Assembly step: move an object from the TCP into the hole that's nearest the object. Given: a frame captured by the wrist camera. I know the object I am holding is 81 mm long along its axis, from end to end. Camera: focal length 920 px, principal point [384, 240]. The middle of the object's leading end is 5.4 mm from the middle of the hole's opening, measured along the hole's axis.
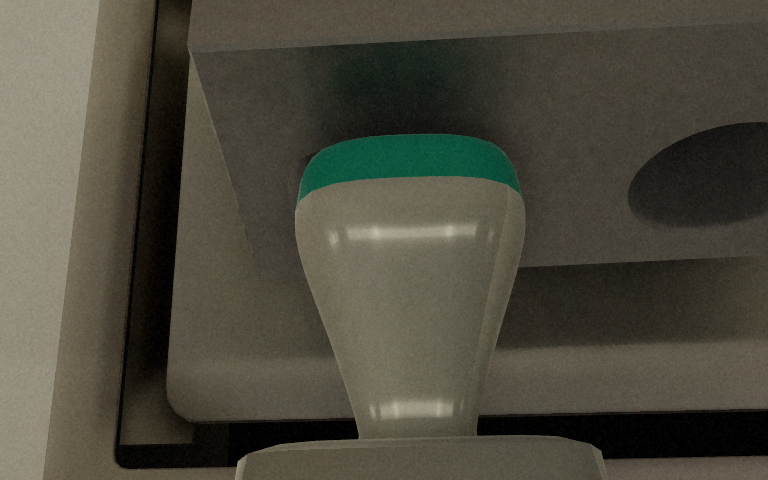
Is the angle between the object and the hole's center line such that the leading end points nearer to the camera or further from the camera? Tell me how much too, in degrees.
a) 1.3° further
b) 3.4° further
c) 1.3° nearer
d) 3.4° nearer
d

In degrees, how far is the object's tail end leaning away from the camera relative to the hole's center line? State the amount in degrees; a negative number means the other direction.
+3.4

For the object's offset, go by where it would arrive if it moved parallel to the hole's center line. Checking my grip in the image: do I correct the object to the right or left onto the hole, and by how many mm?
Left, 1.8 mm

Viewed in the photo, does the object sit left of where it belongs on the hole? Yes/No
No

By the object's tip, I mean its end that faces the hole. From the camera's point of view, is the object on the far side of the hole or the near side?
The near side

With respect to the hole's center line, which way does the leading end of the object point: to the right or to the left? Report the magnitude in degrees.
0.8° right
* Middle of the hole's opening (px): [395, 200]
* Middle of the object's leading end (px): [407, 168]
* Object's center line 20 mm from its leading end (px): [413, 312]
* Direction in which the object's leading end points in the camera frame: [-0.02, -0.87, 0.50]
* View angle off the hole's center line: 54.3°
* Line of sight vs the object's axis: 55.8°
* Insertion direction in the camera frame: [-0.03, -0.84, 0.55]
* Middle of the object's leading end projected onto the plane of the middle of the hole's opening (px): [405, 135]
